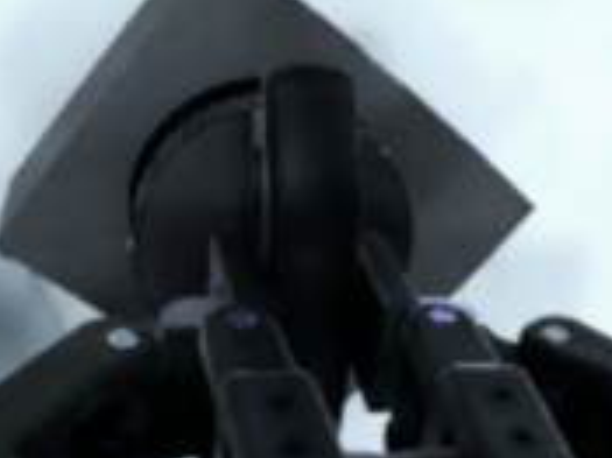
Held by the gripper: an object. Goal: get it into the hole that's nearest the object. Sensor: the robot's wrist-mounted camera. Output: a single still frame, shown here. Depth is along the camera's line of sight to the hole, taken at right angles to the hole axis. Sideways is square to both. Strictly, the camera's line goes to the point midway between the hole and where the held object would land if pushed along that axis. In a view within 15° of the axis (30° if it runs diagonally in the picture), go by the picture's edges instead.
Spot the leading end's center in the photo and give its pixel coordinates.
[264, 219]
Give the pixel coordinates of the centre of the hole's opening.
[259, 204]
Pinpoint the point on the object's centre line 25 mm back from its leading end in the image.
[278, 252]
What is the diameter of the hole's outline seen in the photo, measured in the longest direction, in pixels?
261
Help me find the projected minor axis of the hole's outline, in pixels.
234
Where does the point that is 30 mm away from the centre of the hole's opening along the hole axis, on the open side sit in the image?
[278, 256]
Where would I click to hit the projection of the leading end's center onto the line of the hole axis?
[265, 221]
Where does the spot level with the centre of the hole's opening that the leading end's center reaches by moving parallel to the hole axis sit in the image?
[258, 202]
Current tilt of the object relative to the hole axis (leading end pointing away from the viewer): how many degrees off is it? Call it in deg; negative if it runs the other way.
8.0
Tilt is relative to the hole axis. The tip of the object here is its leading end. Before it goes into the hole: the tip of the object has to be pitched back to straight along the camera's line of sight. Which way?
Toward the lens
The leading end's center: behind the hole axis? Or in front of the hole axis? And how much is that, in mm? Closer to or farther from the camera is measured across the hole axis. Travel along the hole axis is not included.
0.8 mm in front
